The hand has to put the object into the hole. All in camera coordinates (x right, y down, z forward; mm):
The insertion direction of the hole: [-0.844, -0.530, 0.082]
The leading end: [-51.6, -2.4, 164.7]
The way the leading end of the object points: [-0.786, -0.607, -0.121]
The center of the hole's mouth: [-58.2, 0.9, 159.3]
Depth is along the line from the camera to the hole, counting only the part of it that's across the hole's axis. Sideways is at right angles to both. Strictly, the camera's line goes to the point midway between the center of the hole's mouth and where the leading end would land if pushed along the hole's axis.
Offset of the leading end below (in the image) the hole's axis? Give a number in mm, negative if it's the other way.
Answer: -7.2
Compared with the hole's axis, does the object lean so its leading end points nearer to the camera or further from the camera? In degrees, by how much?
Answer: 12 deg nearer
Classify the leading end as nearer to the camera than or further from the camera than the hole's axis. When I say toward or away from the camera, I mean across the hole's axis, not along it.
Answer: further
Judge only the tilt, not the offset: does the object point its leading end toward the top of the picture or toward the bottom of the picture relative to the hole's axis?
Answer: up
